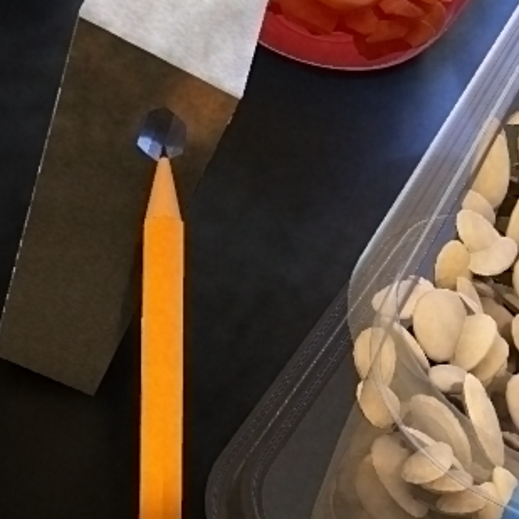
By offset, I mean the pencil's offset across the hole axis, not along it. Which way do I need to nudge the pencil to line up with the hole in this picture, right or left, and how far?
Left, 1.1 mm
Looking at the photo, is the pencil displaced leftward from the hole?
No
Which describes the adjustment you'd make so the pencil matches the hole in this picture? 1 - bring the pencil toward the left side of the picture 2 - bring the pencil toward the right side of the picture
1
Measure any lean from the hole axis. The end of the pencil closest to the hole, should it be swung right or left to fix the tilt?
It should be swung right.
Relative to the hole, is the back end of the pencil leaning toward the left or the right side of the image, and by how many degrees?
Toward the right side, 17 degrees
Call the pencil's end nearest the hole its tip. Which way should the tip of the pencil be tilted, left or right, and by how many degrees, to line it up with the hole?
Right, 17 degrees
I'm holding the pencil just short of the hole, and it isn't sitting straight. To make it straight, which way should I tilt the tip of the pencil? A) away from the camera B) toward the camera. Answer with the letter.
A
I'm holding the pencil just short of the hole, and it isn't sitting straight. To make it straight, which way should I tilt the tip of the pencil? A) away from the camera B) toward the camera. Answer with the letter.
A
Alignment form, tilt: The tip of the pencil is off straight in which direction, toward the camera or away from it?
The tip is off straight by 18° toward the camera.
